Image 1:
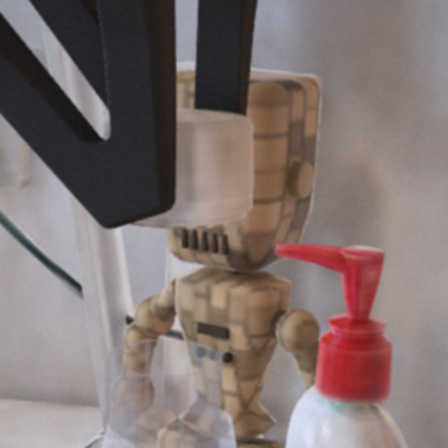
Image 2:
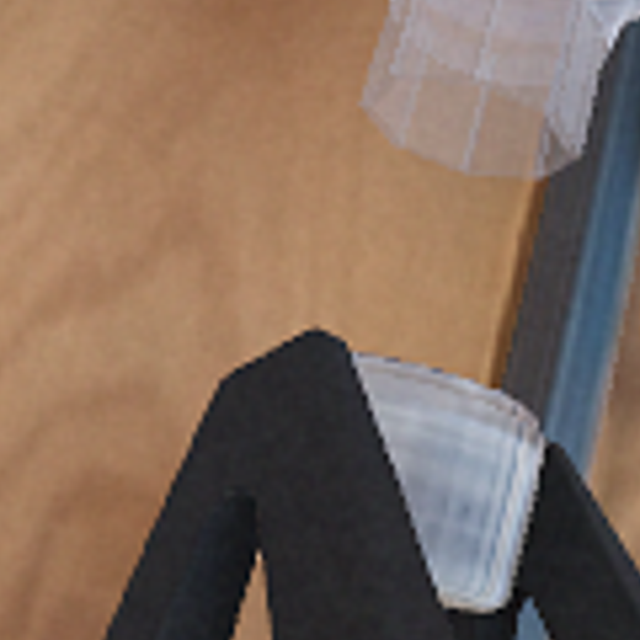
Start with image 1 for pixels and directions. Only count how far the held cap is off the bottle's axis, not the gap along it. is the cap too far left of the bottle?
no
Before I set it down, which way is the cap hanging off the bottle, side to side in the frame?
Right
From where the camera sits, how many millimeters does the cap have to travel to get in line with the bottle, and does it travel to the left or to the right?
1 mm, to the left
